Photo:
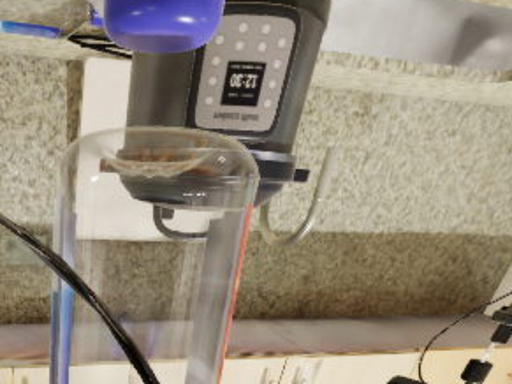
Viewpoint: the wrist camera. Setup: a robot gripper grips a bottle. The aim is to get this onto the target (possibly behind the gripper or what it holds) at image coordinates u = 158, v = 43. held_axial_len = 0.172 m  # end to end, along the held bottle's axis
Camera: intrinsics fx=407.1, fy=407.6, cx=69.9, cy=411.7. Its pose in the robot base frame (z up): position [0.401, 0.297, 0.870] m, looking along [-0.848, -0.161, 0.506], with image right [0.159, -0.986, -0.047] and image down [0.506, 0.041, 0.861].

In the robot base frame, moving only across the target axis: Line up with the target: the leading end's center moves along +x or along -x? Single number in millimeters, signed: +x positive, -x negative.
11.8

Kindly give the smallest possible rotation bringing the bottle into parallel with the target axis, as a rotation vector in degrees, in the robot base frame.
[2, -10, 0]

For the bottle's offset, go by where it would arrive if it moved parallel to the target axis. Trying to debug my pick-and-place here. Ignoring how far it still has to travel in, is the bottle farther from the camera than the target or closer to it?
Farther

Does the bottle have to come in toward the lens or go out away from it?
in

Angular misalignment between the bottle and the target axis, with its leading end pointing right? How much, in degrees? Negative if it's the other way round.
-1.4

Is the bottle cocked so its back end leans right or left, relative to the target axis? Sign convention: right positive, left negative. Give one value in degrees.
1.4

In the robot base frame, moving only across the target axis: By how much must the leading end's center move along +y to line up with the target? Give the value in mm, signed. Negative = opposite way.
6.4

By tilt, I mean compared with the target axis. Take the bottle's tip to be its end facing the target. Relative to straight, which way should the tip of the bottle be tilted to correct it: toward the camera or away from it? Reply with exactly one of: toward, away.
toward

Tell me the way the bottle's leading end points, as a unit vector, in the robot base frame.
[-0.17, -0.03, -0.98]
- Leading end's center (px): (153, 147)
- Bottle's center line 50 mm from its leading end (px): (137, 305)
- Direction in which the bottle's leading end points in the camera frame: [0.05, -0.94, -0.35]
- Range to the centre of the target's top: 15.0 cm
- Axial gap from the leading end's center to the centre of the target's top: 22.9 mm
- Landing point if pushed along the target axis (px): (165, 55)
